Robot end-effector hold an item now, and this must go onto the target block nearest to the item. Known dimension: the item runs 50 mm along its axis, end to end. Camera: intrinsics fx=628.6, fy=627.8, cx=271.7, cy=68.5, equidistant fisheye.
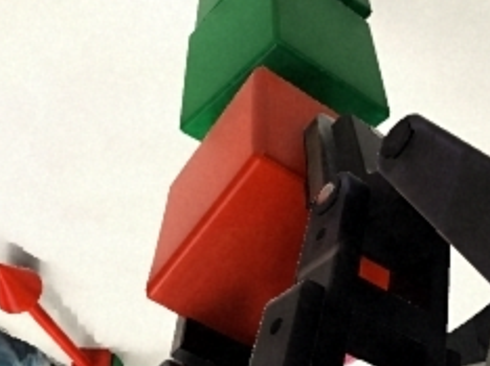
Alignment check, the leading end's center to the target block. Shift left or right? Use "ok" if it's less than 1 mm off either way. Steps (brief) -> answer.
Leading end at [280, 170], target block at [284, 125]
Gap along the axis ≈ 18.7 mm
Pushed straight on, it lands at [278, 125]
Its miss has a component of 6.3 px left
Scale that way ≈ 3.15 px/mm
Offset = 6.3 / 3.15 = 2.0 mm
Answer: right
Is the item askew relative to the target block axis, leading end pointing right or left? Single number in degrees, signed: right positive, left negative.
0
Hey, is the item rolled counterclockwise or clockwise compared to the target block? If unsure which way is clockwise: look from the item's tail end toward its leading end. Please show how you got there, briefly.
Across its leading end, its midline runs from [210, 128] to [346, 209]
Matched to the target block, that would run from [215, 122] to [341, 214]
So it's rolled about 6° counterclockwise
Answer: counterclockwise
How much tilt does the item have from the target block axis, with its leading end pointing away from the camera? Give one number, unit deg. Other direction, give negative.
20
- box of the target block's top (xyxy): [176, 39, 393, 192]
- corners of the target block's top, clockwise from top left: [176, 131], [276, 39], [393, 117], [291, 192]
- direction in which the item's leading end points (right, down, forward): [-0.01, -0.37, 0.93]
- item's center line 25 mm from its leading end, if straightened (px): [284, 240]
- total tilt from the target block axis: 20°
